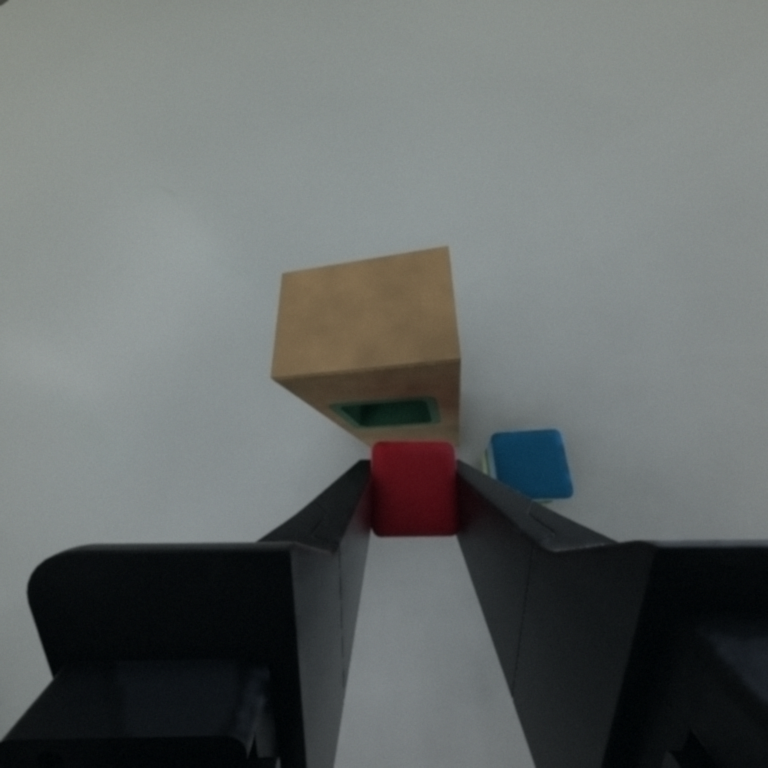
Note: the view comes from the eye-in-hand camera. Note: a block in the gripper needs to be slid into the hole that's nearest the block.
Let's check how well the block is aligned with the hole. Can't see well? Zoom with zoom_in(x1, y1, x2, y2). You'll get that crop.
zoom_in(230, 340, 500, 610)
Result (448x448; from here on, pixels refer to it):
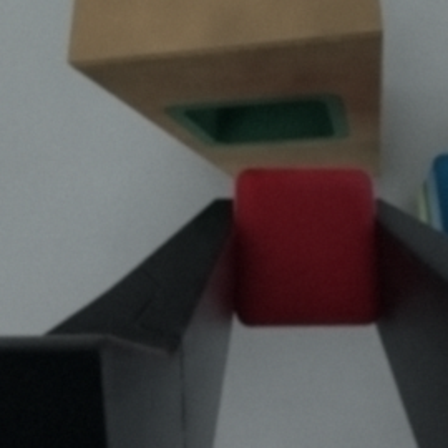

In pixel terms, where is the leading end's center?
(296, 173)

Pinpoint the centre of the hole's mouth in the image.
(264, 124)

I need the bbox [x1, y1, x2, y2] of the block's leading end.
[234, 166, 374, 179]

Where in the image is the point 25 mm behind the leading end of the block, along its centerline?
(300, 308)

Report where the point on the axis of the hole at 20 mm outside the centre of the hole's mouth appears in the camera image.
(266, 219)

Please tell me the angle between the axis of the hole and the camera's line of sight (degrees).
75°

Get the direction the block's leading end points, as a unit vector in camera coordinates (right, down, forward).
[0.00, -0.96, 0.27]

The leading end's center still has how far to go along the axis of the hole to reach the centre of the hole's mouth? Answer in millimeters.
11.9 mm

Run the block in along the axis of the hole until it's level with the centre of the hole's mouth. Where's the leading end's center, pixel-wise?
(294, 116)

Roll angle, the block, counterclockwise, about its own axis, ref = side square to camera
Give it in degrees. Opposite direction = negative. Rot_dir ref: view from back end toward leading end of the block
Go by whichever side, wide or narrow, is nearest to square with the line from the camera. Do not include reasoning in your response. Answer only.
-8

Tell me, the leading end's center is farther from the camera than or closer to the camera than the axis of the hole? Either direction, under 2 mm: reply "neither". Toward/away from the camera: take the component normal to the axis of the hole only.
Closer

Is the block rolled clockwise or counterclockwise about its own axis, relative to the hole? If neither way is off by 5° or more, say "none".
Clockwise

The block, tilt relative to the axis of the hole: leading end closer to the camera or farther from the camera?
Closer

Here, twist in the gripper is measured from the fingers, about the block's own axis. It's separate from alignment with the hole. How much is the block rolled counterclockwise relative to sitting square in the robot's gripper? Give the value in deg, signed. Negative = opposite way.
-3
